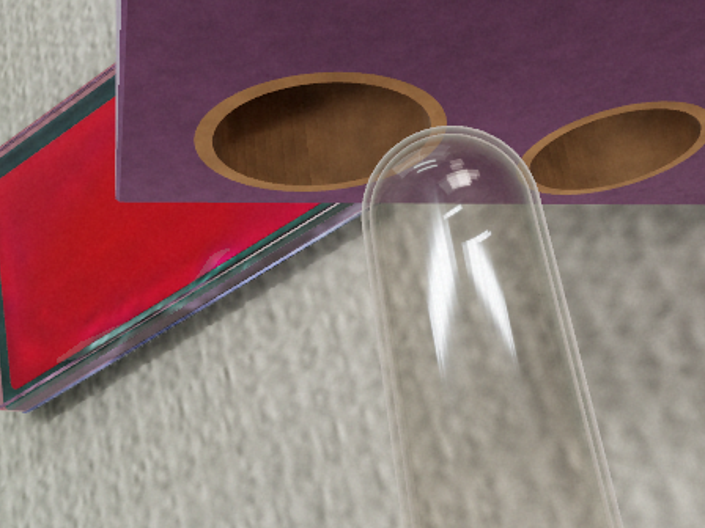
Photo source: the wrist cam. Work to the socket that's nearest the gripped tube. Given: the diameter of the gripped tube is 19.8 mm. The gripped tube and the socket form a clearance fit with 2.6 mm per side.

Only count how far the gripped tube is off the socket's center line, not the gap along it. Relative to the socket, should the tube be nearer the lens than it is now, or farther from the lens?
Farther

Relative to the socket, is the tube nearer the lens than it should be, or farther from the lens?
Nearer

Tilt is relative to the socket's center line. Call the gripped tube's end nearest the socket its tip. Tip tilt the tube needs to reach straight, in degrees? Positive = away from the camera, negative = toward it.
-3.6°

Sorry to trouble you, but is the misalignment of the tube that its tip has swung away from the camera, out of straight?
Yes

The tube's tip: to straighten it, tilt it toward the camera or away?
Toward, by 3.6°.

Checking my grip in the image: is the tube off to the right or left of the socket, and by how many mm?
Right, 12.8 mm

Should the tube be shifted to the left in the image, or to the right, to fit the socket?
It should be shifted to the left.

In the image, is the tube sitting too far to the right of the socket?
Yes
